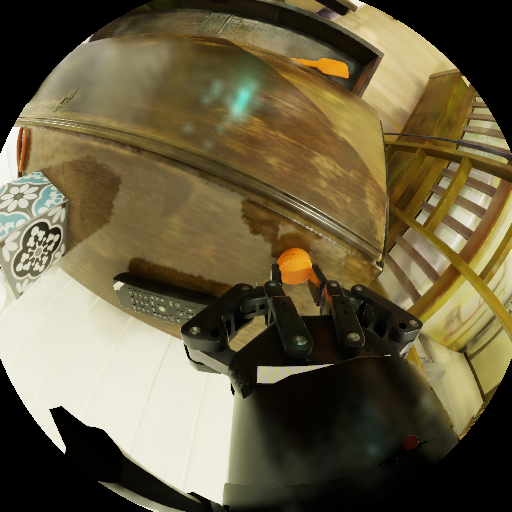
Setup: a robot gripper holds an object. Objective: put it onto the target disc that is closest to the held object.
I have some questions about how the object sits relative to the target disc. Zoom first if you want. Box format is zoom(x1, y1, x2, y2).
zoom(240, 210, 340, 310)
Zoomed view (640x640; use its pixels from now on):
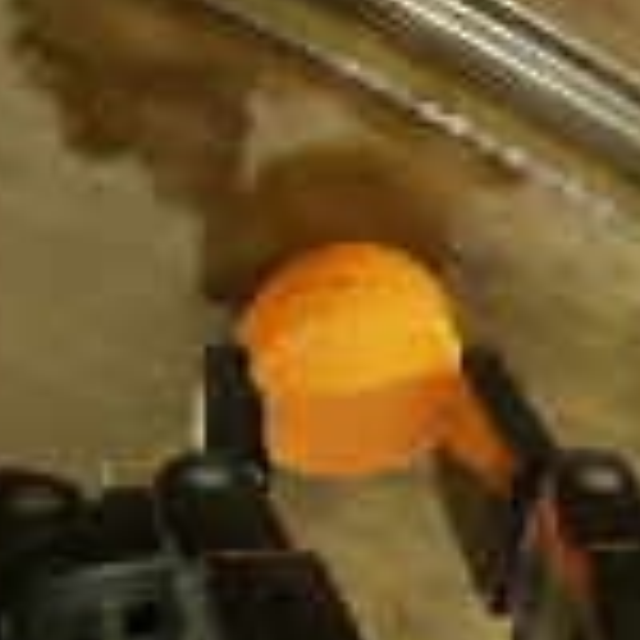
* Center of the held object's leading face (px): (348, 367)
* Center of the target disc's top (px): (346, 375)
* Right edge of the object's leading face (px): (458, 349)
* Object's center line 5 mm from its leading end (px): (351, 392)
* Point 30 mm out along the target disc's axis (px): (367, 512)
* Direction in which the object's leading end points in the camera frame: [0.05, -0.64, 0.77]
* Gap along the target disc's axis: 3.4 mm
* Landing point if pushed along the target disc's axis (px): (345, 353)
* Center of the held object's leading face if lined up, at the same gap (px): (348, 388)
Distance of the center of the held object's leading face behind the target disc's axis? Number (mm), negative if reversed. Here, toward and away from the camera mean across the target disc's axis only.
-3.7
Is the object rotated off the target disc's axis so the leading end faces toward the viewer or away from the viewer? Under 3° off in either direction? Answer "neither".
Toward
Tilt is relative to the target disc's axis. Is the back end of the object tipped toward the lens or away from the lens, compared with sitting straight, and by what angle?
Away from the lens, 8°
